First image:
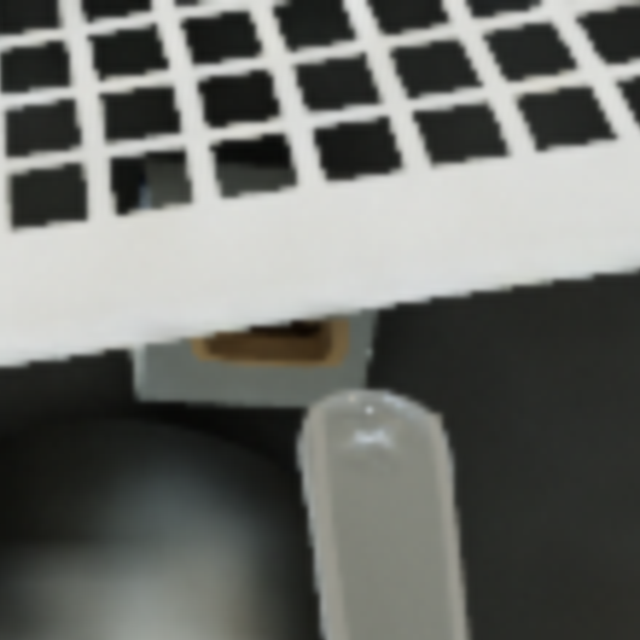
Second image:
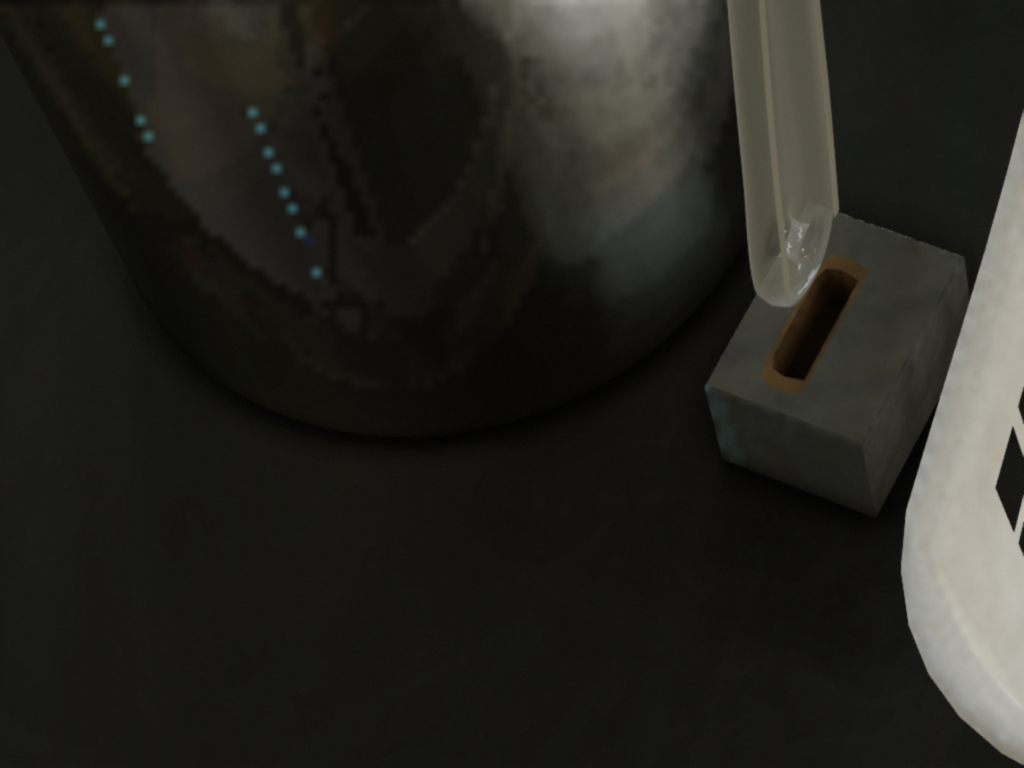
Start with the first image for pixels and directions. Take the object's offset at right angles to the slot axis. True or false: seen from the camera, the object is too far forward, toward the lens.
True
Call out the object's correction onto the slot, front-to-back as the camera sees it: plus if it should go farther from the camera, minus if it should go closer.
+1.7 mm
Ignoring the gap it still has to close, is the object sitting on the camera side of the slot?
Yes
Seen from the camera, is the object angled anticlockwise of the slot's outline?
Yes
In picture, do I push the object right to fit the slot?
No
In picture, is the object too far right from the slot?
Yes
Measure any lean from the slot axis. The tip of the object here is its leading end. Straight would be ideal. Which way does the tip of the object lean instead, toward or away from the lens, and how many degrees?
Away from the lens, 3°
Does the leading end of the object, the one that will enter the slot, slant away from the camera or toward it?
away
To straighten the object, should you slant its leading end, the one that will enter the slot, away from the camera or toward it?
toward
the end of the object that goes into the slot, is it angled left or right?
right
